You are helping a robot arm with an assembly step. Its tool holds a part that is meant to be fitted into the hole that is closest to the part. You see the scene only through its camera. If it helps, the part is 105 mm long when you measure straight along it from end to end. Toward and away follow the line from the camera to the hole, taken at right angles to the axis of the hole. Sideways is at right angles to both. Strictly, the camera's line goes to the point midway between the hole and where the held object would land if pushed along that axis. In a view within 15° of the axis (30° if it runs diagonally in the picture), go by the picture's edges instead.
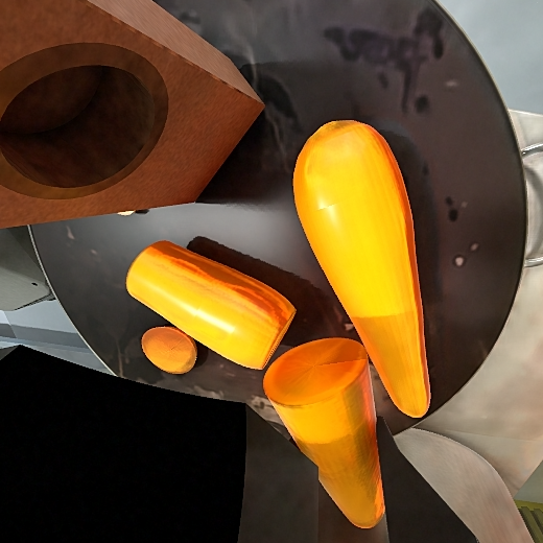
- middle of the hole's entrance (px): [91, 134]
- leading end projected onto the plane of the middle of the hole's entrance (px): [88, 135]
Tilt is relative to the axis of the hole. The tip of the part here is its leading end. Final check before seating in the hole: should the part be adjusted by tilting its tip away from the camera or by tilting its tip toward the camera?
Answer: It should be adjusted by tilting its tip 16° away from the camera.
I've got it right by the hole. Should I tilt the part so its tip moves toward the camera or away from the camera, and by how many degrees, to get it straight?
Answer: Tip away from the camera, 16°
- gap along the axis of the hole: 107 mm
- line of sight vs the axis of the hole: 57 deg
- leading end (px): [314, 365]
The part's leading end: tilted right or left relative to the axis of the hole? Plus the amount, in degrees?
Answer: right, 21 deg
